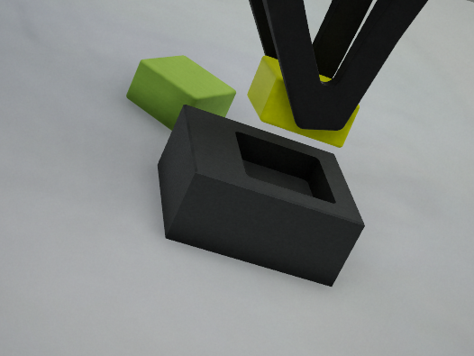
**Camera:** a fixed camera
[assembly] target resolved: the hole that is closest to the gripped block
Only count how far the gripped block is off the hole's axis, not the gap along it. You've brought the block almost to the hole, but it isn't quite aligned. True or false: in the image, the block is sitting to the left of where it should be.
True
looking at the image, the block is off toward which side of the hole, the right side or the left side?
the left side
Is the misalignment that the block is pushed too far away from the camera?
Yes
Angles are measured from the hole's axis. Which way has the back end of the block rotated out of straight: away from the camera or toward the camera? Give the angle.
Away from the camera, 7°
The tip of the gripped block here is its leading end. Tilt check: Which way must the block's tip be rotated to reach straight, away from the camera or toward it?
The tip must be rotated 7° away from the camera.
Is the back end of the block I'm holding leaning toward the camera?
No.
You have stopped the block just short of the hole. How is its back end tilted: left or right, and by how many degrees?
Left, 3°
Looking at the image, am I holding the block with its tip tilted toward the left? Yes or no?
No
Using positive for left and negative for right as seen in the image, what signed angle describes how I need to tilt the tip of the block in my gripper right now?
3°
